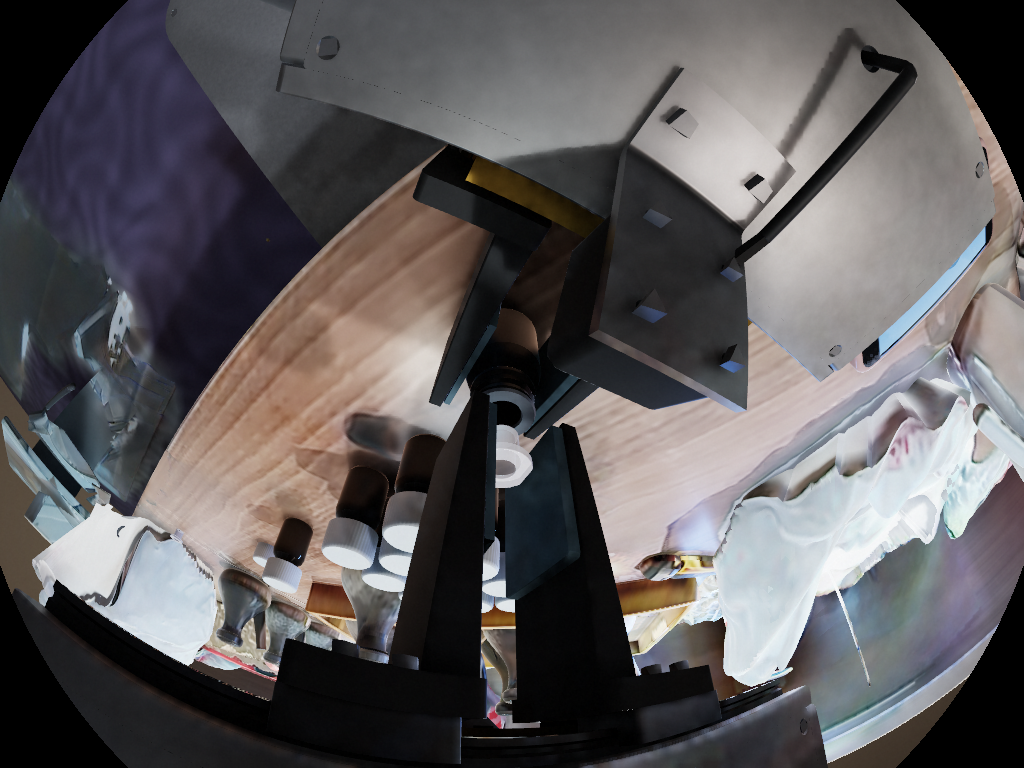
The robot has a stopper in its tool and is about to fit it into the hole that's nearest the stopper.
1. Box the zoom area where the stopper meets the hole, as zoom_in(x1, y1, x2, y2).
zoom_in(450, 370, 570, 490)
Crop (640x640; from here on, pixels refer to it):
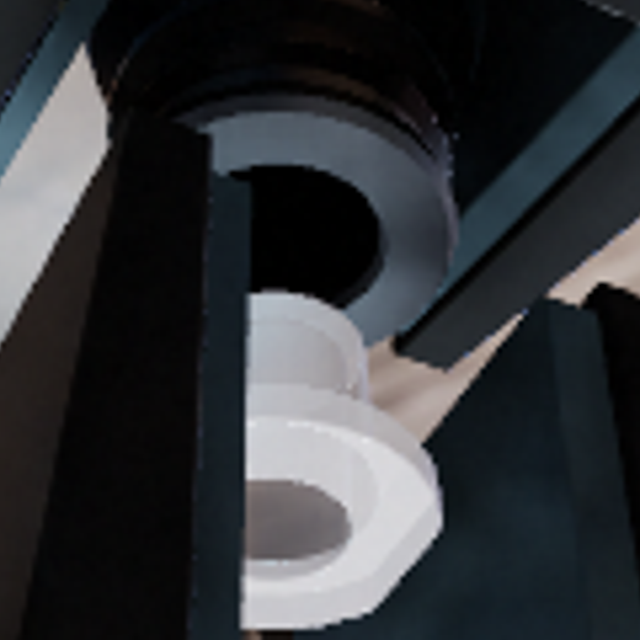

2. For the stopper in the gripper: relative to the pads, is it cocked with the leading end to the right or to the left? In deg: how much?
0°

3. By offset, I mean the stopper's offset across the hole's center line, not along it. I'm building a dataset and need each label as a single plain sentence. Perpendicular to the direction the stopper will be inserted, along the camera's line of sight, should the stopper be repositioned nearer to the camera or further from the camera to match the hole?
It should be repositioned nearer to the camera.

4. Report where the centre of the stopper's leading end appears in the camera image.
(274, 356)

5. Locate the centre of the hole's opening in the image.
(279, 246)

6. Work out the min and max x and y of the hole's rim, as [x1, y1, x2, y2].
[177, 167, 381, 318]

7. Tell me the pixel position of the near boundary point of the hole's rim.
(280, 167)

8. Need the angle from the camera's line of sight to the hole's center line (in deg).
42

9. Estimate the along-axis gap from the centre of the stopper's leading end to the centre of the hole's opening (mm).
2.4

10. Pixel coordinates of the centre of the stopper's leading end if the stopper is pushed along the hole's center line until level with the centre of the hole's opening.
(274, 325)

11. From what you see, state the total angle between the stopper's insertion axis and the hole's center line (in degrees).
0
